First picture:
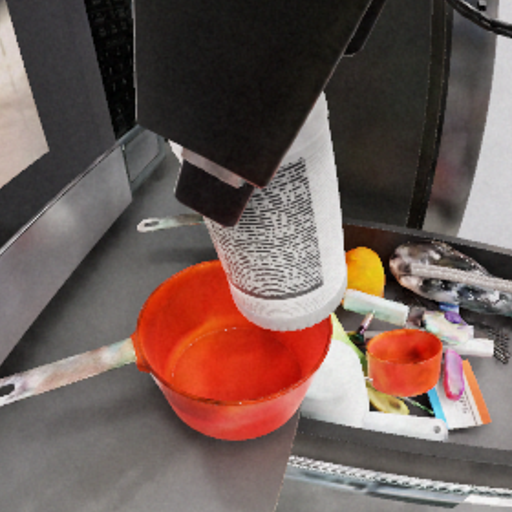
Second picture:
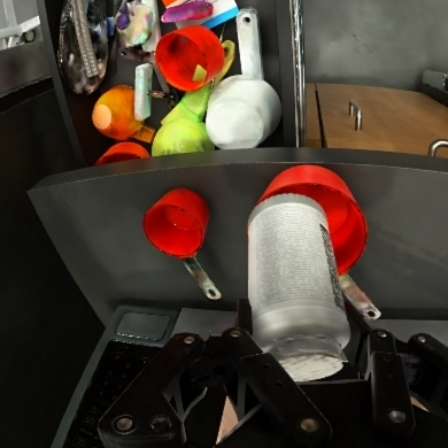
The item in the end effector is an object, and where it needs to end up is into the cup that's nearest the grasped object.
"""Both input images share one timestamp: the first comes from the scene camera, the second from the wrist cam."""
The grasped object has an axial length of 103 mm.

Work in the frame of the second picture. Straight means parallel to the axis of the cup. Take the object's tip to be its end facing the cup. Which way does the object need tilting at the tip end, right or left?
Right

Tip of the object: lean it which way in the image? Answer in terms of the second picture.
Right

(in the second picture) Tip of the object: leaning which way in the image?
Left

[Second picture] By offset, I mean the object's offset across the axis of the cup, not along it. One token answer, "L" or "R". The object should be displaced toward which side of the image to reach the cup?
R

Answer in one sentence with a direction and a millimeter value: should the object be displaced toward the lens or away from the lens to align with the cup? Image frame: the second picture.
It should be displaced 23 mm away from the lens.

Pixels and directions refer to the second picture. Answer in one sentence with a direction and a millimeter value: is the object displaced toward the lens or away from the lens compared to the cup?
It is displaced 23 mm toward the lens.

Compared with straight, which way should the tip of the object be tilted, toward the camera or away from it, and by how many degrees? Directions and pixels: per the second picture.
Away from the camera, 10°
